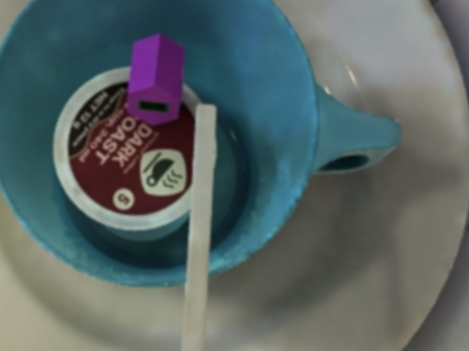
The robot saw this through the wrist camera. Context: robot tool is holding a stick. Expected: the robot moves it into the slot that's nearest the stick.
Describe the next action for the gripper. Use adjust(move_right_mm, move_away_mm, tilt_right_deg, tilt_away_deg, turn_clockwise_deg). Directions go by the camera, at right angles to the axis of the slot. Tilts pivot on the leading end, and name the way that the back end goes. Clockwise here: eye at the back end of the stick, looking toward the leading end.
adjust(-13.3, 7.9, -1, -1, 0)
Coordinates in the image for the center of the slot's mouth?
[153, 106]
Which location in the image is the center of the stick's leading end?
[206, 106]
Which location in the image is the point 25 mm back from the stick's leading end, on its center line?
[200, 194]
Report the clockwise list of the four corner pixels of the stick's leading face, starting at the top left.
[196, 103], [216, 105], [216, 108], [196, 106]
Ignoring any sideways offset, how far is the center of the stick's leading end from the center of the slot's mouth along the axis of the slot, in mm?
4.9 mm
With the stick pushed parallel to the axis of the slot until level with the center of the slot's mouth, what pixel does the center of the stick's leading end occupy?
[207, 89]
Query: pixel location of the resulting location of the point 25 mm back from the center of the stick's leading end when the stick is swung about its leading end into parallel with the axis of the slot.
[199, 193]
